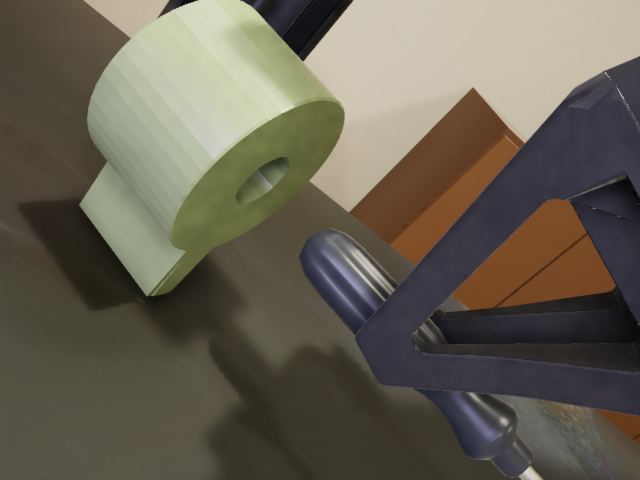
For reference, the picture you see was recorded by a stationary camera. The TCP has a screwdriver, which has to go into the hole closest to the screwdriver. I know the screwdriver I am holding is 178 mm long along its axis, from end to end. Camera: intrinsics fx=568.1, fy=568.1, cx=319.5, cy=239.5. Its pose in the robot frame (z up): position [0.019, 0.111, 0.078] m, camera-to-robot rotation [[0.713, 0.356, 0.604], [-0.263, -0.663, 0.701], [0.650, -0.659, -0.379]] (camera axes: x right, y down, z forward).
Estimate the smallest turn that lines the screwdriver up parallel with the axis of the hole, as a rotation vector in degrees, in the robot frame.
[0, 0, -5]
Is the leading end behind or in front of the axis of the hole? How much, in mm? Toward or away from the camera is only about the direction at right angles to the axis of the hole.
behind, 5.3 mm
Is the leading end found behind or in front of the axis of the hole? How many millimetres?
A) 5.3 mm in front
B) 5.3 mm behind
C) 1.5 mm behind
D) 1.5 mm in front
B
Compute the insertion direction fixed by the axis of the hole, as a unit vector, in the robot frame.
[-0.59, 0.81, 0.00]
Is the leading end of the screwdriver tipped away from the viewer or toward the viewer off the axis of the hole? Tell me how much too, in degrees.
toward, 4 degrees
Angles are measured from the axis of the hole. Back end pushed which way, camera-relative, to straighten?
Toward the camera.
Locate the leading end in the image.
(310, 238)
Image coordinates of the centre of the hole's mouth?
(263, 181)
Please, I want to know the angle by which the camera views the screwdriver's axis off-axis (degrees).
81 degrees
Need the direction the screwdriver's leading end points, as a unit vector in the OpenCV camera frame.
[-0.67, -0.73, 0.13]
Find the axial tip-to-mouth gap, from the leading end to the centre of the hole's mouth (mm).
19.6 mm
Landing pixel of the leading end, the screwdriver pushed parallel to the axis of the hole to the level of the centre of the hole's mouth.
(266, 186)
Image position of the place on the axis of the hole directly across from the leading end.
(307, 234)
